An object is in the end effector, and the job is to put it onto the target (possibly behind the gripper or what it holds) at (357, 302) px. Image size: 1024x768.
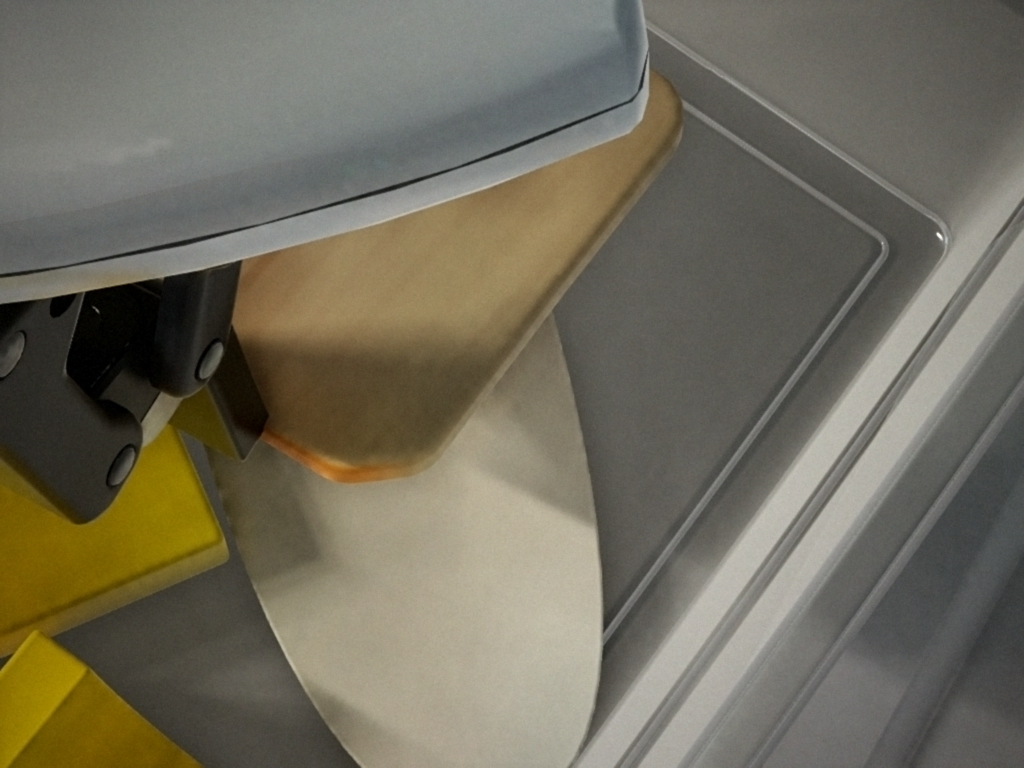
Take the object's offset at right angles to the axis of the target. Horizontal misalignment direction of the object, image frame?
right
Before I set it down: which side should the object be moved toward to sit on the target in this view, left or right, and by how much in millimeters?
Left, 3 millimeters
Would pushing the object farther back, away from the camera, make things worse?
Yes
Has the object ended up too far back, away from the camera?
Yes
